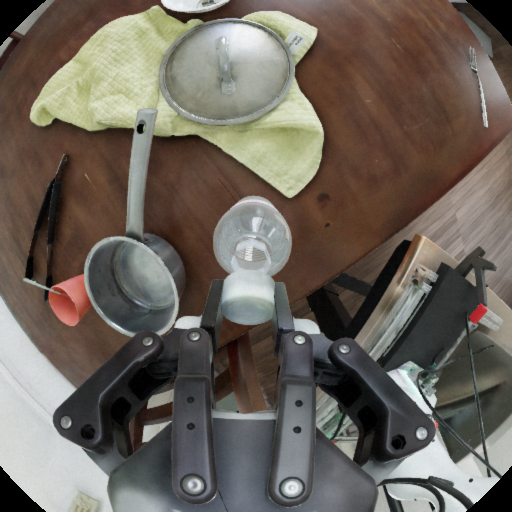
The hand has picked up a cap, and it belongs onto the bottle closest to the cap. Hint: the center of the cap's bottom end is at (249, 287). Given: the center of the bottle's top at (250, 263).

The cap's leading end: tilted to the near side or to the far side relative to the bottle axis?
Near side
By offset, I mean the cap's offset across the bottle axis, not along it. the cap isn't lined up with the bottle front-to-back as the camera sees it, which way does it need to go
forward, toward the camera
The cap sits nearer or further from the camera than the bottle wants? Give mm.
Further, 9.4 mm.
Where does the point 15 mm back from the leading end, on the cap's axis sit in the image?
(248, 309)
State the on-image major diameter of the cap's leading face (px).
53 px
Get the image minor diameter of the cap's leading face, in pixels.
33 px
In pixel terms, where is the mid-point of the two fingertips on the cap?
(249, 293)
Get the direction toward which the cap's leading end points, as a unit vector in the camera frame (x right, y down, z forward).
[0.01, -0.68, 0.73]
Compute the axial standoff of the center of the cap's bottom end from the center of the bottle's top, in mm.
14.2 mm
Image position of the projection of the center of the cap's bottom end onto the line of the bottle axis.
(250, 271)
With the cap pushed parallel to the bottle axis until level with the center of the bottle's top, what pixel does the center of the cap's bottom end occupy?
(250, 277)
